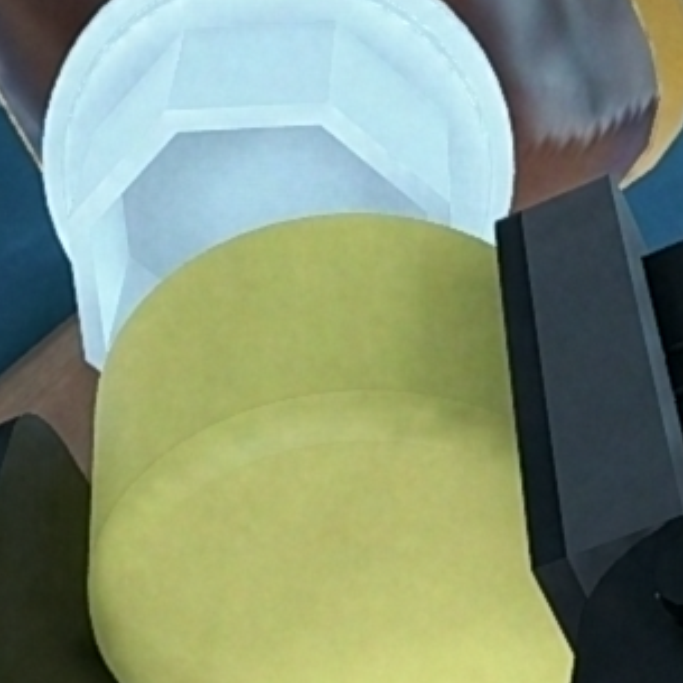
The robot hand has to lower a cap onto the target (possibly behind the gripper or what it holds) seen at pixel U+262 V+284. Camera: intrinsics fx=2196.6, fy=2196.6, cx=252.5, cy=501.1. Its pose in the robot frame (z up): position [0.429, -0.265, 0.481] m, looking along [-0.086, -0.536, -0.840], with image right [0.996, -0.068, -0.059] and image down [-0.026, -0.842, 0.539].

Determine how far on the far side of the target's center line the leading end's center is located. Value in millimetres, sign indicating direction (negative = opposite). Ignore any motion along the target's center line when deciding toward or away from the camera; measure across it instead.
5.2

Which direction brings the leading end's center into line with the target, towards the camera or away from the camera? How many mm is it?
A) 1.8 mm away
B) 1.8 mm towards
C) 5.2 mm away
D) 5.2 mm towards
D

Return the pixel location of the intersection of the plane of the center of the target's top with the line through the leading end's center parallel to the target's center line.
(349, 363)

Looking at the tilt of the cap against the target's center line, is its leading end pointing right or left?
Left

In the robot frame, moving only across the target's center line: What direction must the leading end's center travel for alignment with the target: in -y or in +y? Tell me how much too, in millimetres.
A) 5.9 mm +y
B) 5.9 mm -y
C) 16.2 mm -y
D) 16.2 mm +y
A

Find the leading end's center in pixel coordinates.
(347, 418)

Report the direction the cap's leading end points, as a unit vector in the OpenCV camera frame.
[-0.01, -0.67, 0.74]

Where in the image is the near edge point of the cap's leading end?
(371, 211)

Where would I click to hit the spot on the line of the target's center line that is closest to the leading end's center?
(256, 337)

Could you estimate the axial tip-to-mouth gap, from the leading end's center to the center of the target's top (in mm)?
7.0 mm

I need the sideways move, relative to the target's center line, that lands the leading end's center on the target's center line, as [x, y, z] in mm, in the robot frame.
[-5.2, 5.9, 0.0]

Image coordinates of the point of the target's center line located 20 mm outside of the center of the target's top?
(242, 449)

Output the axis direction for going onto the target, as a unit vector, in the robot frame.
[0.00, 0.00, -1.00]

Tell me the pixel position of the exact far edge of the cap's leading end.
(326, 596)

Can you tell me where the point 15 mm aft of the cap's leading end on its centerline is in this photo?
(357, 589)

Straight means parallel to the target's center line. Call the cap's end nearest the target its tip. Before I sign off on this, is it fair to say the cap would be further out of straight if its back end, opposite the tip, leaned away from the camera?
Yes

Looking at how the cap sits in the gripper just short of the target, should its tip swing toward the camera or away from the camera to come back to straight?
Its tip should swing 10° away from the camera.

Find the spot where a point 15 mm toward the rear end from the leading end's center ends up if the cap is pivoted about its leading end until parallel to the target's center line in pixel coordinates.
(341, 554)

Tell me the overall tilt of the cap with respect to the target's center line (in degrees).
10°

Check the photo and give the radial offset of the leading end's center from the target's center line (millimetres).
7.9 mm
